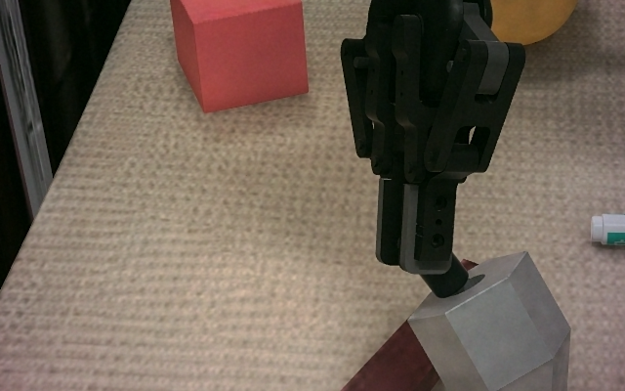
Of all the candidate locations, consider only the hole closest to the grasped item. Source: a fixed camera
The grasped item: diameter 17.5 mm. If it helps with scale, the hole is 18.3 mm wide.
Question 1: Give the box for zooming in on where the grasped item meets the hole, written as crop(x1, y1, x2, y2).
crop(420, 250, 520, 350)
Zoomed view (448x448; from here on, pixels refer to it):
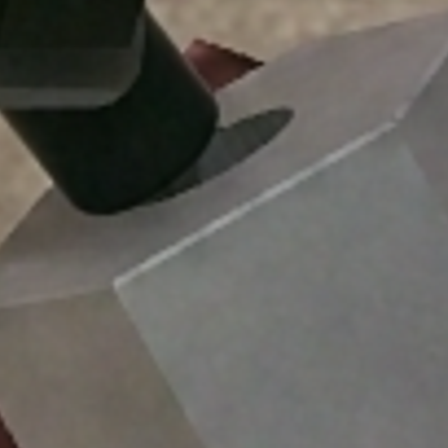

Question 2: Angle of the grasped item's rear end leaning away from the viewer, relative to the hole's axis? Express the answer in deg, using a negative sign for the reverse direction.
-12.2

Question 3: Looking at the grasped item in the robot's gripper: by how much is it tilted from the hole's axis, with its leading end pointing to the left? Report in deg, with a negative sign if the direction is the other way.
-7.2

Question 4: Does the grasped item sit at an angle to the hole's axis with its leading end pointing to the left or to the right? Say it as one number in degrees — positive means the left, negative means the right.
-7.2

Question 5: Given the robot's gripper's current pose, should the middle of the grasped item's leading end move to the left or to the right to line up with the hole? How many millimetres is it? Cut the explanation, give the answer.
Right, 5.2 mm

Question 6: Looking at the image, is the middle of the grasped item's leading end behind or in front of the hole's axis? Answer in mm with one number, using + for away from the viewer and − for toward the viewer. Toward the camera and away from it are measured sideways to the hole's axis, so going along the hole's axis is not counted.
0.3

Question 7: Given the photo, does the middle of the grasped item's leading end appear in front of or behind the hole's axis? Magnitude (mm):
Behind, 0.3 mm

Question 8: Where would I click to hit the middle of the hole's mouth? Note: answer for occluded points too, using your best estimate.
(210, 156)

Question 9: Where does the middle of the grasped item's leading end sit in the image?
(151, 161)

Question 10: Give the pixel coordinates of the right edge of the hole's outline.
(293, 110)

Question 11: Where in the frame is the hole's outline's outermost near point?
(221, 174)

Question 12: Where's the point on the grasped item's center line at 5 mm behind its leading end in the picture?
(122, 123)

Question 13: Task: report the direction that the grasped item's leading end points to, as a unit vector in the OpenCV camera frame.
[0.59, 0.75, 0.30]

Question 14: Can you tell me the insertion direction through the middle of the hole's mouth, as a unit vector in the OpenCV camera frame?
[0.50, 0.86, 0.11]

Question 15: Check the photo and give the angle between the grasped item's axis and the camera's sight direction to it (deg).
66.2°

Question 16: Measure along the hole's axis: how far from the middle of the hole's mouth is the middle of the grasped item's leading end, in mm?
2.4 mm

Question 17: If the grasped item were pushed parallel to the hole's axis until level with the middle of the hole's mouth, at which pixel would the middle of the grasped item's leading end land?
(163, 182)

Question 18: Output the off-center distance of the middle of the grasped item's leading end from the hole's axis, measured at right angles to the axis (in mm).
5.2 mm
